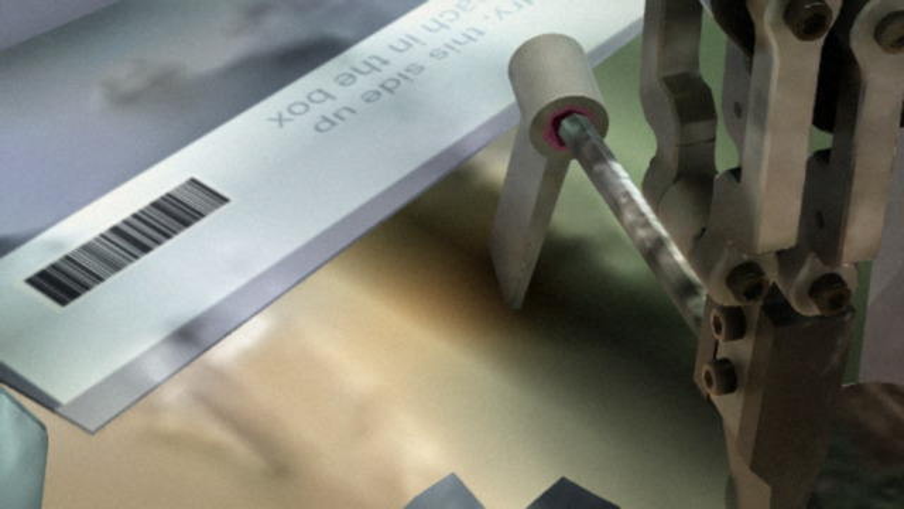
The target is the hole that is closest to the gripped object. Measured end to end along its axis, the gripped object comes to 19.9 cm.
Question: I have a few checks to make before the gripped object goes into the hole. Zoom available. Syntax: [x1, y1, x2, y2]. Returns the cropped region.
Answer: [460, 30, 690, 260]
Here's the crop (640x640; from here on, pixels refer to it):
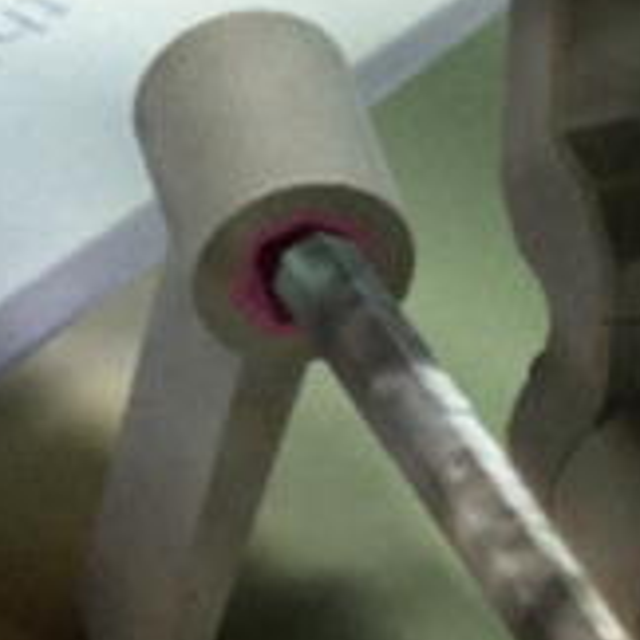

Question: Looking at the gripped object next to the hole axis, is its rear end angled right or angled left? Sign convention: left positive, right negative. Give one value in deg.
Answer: -7.8

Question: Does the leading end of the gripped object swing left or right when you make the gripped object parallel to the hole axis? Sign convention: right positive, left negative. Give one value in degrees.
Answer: 7.8

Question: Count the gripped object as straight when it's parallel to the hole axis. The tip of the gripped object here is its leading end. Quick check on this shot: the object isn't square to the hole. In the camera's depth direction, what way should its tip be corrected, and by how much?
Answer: Away from the camera, 3.0°

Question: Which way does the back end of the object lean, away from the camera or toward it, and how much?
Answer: Away from the camera, 3.0 degrees.

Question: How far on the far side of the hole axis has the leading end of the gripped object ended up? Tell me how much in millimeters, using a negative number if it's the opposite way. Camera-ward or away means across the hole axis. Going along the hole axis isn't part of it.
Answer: -4.2
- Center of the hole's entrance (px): (304, 274)
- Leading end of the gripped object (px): (316, 268)
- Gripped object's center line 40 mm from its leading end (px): (530, 618)
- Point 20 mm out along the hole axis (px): (365, 446)
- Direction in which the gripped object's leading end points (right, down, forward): [-0.32, -0.62, 0.72]
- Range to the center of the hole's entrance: 45.7 cm
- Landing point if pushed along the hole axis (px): (301, 226)
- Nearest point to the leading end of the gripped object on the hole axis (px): (319, 316)
